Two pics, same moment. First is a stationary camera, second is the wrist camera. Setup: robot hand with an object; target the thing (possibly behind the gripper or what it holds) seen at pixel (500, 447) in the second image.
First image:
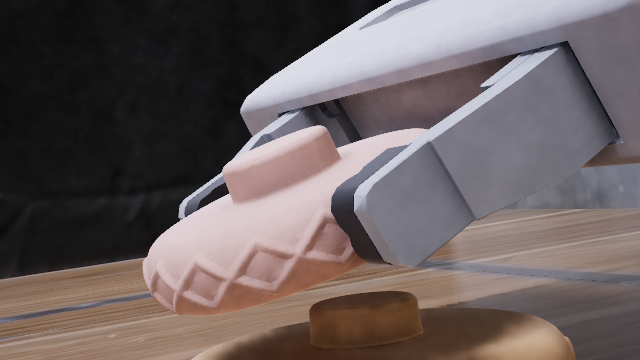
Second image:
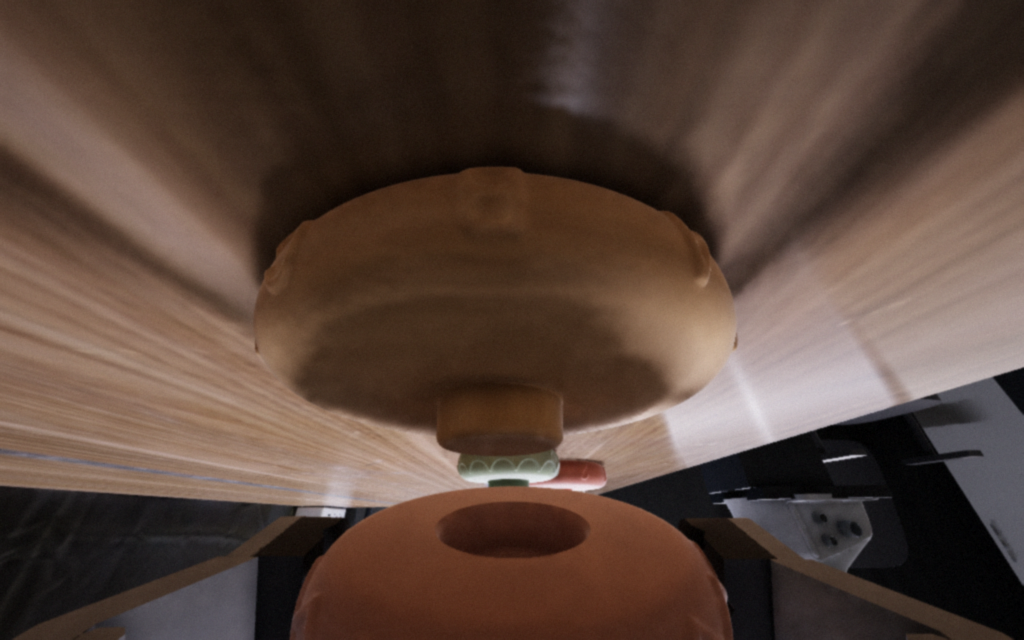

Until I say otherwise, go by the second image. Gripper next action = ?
Swing the object's rear end 17° to the near side, pivoting on its leading end. Move the object 2.6 mm left and 11.4 mm to the near side. Then slide it straight on.

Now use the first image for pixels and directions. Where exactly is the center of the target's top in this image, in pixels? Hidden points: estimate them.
[362, 299]

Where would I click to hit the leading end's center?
[316, 250]

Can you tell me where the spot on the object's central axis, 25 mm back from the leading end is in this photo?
[274, 150]

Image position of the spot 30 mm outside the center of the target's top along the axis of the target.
[347, 173]

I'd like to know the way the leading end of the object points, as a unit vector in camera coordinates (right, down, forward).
[0.38, 0.91, 0.14]

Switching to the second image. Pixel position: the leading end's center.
[512, 523]

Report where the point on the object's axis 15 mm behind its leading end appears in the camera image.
[512, 607]

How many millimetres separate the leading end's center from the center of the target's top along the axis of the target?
13.4 mm

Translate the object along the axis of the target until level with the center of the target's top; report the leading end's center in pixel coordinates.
[511, 456]

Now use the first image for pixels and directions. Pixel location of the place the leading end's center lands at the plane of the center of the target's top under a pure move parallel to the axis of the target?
[323, 308]
